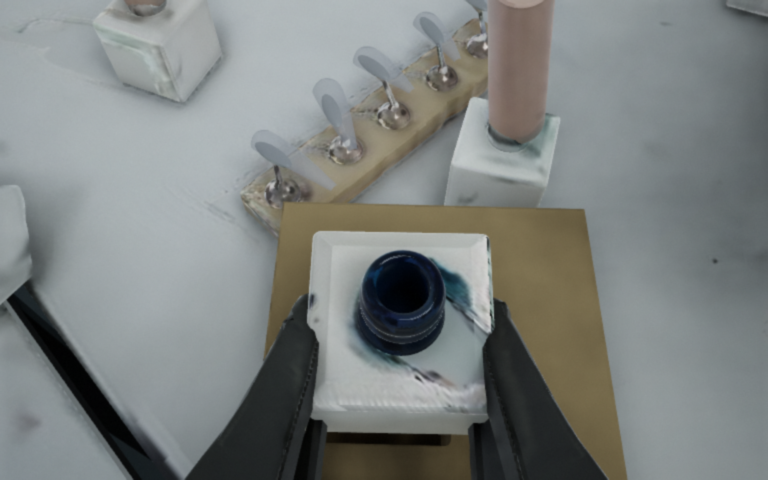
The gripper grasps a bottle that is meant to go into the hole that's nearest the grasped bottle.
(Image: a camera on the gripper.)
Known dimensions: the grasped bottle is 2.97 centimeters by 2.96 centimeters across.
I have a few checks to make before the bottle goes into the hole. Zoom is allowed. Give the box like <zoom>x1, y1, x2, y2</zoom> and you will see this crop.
<zoom>240, 90, 630, 480</zoom>
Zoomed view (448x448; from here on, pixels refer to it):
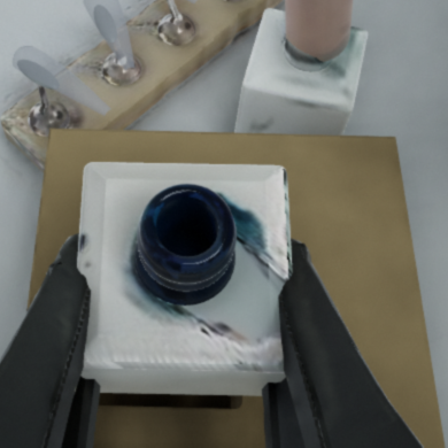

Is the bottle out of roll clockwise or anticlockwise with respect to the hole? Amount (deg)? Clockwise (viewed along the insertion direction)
Anticlockwise, 0.3°

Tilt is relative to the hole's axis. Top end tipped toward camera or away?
toward

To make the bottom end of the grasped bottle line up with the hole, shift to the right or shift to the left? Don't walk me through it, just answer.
Left

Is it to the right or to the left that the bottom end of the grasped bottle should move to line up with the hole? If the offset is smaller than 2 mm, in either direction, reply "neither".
Left

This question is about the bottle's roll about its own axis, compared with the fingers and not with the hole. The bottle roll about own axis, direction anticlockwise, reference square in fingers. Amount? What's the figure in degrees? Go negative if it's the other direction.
0.5

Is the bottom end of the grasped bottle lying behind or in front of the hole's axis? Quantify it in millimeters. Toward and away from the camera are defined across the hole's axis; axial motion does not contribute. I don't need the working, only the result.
In front, 3.1 mm

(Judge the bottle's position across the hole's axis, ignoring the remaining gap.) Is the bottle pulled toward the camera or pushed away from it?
pulled

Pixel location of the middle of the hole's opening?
[162, 327]

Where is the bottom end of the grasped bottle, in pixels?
[180, 305]

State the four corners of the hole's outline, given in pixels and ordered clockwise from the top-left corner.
[90, 253], [238, 257], [242, 409], [77, 404]

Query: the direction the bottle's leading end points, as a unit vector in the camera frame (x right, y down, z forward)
[0.00, 0.40, 0.91]

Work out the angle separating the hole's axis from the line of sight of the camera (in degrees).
18.2°

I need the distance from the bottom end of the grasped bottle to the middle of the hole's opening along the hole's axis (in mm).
21.6 mm

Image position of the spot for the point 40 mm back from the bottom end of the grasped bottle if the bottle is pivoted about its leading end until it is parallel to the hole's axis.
[189, 194]

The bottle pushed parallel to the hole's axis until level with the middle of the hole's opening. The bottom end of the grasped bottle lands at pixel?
[177, 343]
